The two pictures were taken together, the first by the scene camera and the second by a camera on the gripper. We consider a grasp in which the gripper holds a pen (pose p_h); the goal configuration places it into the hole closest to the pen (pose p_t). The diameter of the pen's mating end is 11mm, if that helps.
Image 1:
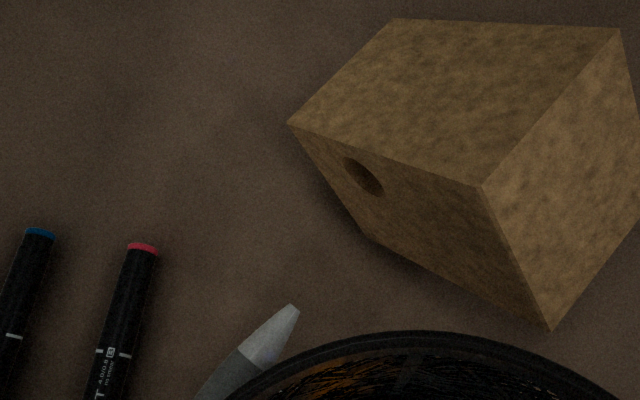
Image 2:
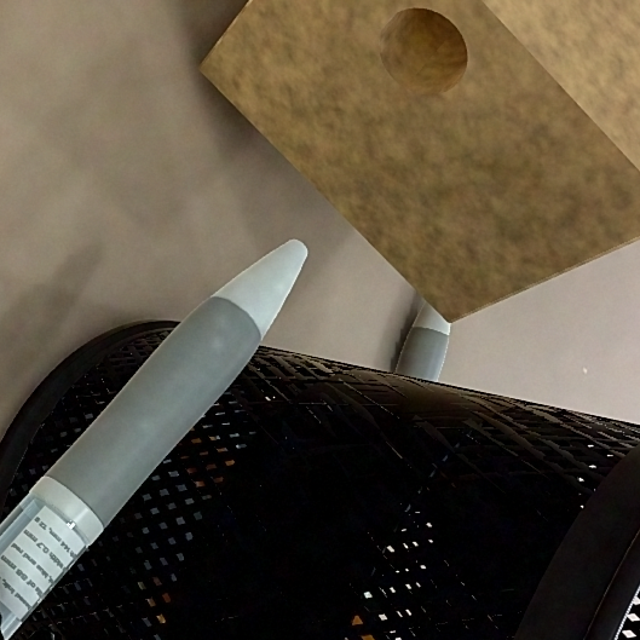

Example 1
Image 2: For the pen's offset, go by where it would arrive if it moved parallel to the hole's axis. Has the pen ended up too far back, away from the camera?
Yes
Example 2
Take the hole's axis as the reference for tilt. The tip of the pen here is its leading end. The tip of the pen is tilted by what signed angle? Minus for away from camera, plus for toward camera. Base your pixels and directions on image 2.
+6°
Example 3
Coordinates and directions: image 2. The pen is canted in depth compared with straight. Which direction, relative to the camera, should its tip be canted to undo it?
Away from the camera
